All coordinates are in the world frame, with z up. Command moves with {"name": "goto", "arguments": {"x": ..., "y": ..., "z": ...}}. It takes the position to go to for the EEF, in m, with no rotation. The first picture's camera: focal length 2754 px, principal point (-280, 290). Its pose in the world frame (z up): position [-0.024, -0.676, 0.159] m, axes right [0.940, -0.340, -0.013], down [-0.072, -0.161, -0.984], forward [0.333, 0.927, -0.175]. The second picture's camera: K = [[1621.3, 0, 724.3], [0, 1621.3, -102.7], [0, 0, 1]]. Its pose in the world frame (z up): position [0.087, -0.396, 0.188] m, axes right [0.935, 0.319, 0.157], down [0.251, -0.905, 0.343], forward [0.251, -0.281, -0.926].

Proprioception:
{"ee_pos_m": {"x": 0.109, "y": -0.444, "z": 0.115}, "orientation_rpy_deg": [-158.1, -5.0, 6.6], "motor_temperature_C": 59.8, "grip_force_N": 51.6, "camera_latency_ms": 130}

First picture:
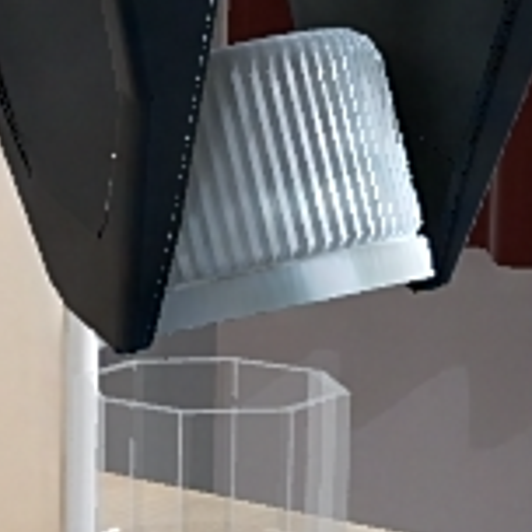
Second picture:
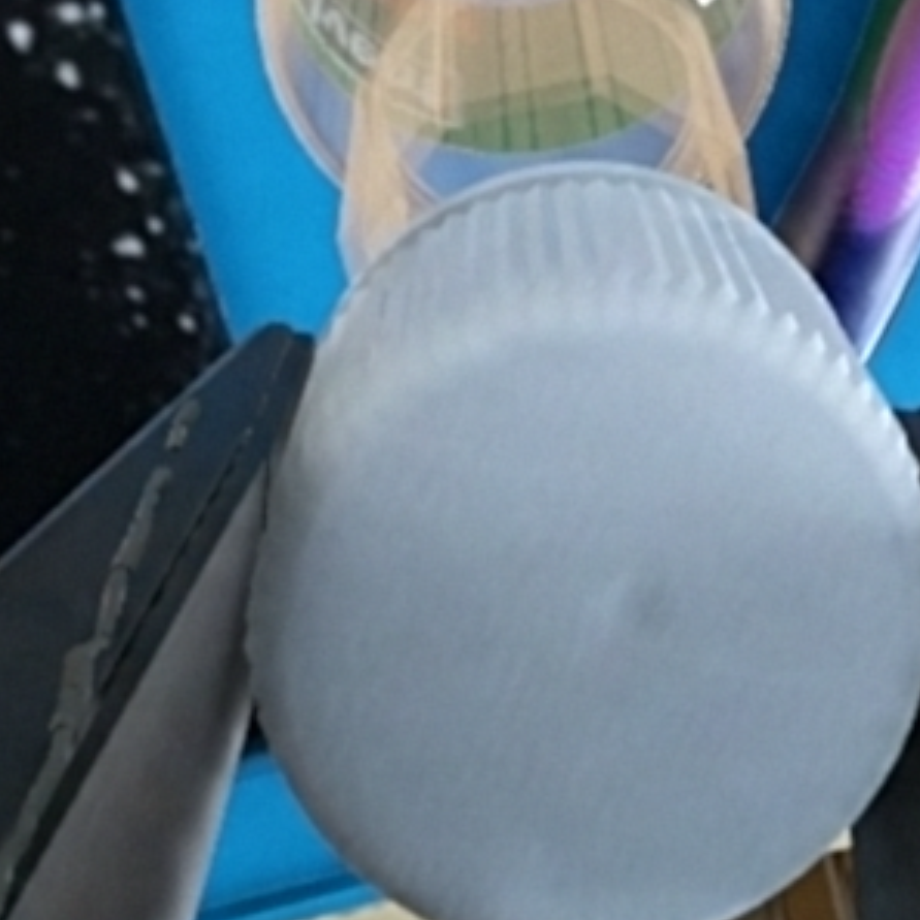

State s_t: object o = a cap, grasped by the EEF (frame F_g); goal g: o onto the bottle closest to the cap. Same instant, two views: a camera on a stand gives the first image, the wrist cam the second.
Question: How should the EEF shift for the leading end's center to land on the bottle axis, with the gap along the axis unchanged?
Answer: {"name": "goto", "arguments": {"x": 0.107, "y": -0.438, "z": 0.115}}
